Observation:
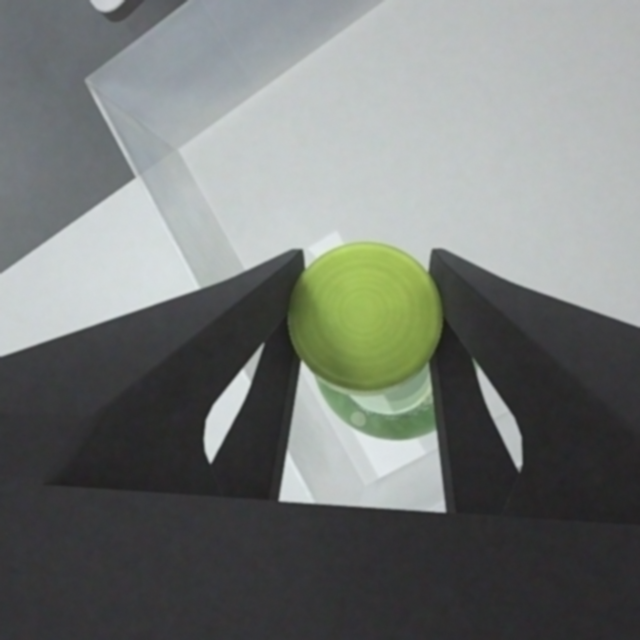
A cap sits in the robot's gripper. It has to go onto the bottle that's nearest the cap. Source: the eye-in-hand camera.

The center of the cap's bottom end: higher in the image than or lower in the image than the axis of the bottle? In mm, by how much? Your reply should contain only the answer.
higher, 10.2 mm
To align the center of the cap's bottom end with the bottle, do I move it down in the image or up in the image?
down
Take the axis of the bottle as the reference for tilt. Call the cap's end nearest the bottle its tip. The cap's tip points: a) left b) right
a
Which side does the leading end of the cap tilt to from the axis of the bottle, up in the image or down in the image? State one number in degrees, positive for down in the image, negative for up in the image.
11
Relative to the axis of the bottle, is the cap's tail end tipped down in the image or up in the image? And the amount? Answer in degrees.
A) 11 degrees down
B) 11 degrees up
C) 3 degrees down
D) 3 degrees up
B
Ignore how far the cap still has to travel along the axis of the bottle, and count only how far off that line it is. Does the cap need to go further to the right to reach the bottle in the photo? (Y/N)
Y
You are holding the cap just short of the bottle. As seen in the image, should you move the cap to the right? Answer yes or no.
Yes
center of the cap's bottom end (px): (364, 325)
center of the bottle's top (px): (385, 365)
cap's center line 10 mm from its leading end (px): (363, 313)
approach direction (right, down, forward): [0.21, 0.04, 0.98]
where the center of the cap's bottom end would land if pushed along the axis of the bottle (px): (375, 327)
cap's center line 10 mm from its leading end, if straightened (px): (359, 324)
